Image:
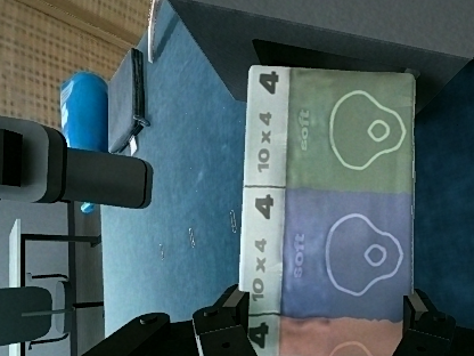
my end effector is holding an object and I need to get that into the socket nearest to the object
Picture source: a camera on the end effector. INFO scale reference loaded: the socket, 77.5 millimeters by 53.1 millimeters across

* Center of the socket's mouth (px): (334, 81)
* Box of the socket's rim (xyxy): [250, 36, 422, 111]
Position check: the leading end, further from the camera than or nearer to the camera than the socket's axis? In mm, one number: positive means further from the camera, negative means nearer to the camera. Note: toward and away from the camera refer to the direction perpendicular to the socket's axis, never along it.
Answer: -4.9
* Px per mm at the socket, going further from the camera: 0.8
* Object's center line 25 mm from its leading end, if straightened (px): (325, 145)
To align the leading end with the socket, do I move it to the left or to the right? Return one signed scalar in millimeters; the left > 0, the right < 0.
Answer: -0.3
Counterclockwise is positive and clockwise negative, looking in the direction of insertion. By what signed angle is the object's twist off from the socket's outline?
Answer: +4°
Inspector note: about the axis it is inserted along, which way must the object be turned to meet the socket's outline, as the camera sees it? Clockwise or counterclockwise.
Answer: clockwise
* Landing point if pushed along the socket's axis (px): (334, 76)
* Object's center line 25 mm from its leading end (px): (330, 143)
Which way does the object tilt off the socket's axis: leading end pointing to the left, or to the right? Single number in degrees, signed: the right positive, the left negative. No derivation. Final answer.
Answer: -6
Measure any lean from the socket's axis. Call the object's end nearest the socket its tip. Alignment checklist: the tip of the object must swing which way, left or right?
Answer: right
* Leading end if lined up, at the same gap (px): (332, 99)
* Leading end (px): (331, 96)
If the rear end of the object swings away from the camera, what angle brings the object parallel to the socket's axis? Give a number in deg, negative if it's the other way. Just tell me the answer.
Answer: 9
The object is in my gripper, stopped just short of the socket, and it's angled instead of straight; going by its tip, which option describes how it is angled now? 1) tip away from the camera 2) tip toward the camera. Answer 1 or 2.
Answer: 1
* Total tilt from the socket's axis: 10 degrees
